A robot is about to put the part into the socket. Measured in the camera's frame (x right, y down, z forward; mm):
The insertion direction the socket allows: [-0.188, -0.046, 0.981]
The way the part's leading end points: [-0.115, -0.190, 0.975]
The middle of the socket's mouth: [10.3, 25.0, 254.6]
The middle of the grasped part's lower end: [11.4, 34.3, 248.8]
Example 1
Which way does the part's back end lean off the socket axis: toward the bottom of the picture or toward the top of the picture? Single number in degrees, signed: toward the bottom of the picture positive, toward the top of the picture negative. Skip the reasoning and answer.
8

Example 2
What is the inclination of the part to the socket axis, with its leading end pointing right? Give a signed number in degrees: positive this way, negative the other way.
4

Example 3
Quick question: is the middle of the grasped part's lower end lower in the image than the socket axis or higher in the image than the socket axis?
Lower
